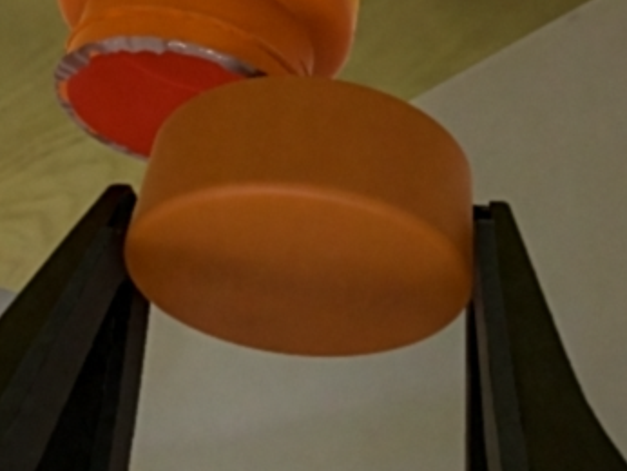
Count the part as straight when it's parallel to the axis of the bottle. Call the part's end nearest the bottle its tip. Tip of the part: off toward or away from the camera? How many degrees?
Away, 7°

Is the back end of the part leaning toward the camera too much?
Yes

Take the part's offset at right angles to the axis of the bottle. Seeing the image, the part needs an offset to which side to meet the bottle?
The left
